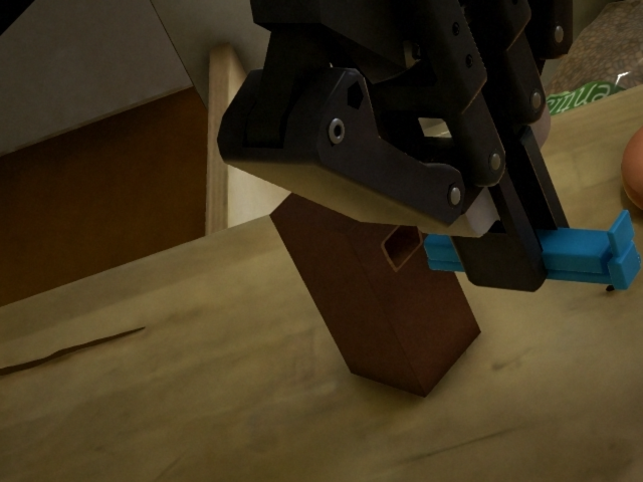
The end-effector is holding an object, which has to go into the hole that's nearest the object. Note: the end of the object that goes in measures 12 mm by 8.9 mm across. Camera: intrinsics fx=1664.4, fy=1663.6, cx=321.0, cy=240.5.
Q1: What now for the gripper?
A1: Swing the object's rear end 8° toward the bottom of the picture and 7° nearer to the camera, pivoting on its leading end. Twist it 6° anticlockwise, as seen from its rear end. Shift the object 1 mm toward the bottom of the picture and 3 mm nearer to the camera. Then slide it straight in.
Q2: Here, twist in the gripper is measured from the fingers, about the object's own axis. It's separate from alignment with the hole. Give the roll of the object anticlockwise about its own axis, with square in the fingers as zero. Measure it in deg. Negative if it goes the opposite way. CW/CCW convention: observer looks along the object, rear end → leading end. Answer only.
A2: -5
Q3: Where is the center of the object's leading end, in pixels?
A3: (434, 244)
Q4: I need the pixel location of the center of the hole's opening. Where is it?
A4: (403, 241)
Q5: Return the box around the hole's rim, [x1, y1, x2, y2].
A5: [384, 215, 420, 266]
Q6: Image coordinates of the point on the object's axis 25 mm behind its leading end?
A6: (515, 250)
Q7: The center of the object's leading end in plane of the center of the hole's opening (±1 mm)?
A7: no
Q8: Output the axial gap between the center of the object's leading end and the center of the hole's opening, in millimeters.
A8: 8
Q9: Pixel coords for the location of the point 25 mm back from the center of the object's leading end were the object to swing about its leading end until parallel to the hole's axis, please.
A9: (506, 262)
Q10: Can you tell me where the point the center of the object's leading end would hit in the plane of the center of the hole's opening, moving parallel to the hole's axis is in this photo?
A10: (412, 239)
